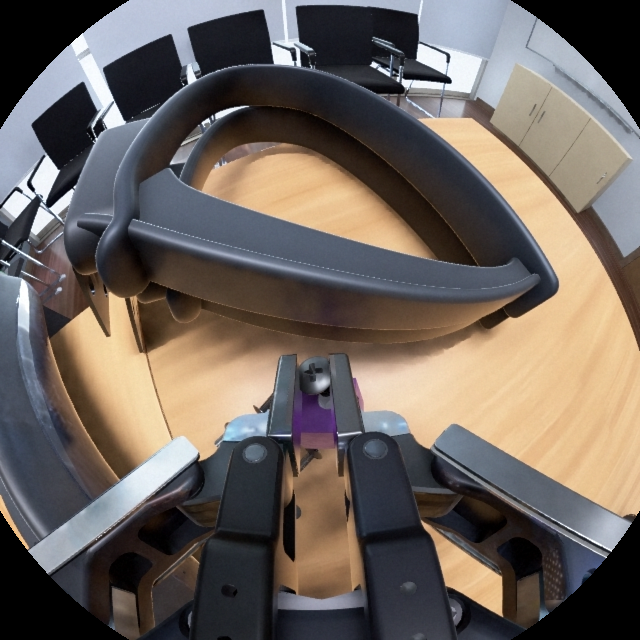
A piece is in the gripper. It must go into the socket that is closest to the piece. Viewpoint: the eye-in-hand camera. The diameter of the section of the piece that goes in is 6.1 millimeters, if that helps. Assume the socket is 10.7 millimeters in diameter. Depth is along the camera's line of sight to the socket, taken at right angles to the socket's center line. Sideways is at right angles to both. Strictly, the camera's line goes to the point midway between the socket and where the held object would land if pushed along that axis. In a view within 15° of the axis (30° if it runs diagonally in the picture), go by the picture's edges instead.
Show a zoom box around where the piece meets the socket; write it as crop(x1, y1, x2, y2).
crop(280, 360, 380, 460)
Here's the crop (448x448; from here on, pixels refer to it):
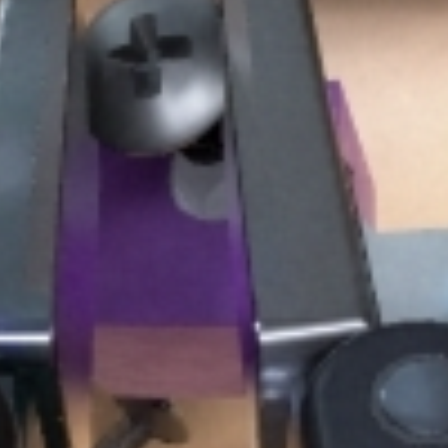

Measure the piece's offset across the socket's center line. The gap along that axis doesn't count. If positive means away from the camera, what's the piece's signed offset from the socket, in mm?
-7.1 mm

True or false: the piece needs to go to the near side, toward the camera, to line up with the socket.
False

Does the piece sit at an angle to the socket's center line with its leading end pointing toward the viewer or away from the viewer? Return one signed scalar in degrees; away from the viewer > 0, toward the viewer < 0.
5
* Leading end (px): [213, 138]
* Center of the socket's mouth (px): [221, 171]
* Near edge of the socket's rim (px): [242, 210]
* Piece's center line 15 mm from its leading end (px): [159, 71]
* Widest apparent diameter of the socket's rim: 100 px
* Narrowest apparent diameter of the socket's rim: 85 px
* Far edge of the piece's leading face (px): [198, 112]
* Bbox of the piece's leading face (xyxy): [181, 107, 245, 169]
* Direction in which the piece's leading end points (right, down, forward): [0.31, 0.58, 0.75]

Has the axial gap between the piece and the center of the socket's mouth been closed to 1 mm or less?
No
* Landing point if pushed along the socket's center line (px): [257, 218]
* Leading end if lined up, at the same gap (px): [174, 88]
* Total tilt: 7°
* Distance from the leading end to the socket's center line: 0.72 cm
